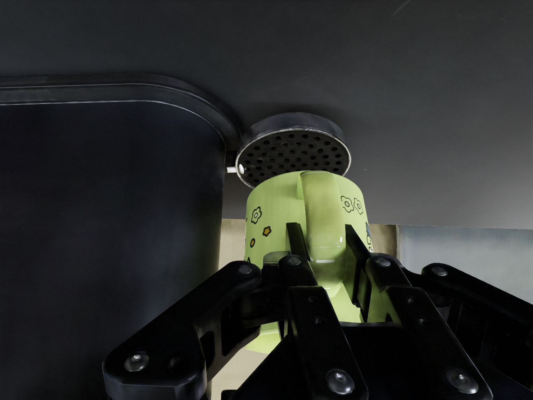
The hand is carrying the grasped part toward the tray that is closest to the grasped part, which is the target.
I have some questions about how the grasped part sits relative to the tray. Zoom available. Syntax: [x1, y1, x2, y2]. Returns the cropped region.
[200, 10, 470, 280]
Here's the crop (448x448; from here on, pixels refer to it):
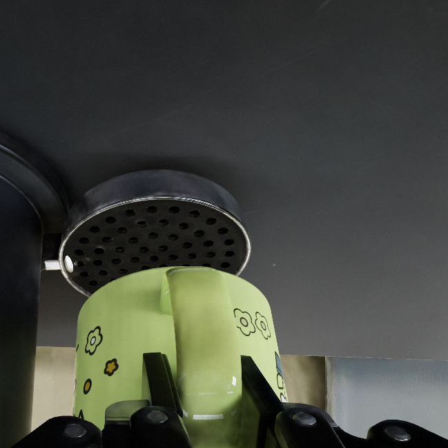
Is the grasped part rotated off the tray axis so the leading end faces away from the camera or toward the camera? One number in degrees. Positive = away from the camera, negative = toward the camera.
+4
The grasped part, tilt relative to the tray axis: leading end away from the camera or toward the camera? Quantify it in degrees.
4° away
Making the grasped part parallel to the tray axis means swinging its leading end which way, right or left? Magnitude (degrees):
1° left
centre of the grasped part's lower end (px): (172,322)
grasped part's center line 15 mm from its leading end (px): (174,352)
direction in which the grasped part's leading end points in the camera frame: [0.01, -0.84, 0.54]
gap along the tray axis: 33.3 mm
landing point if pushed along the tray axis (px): (168,259)
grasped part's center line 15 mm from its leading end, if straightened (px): (174,353)
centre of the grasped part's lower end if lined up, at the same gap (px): (148,324)
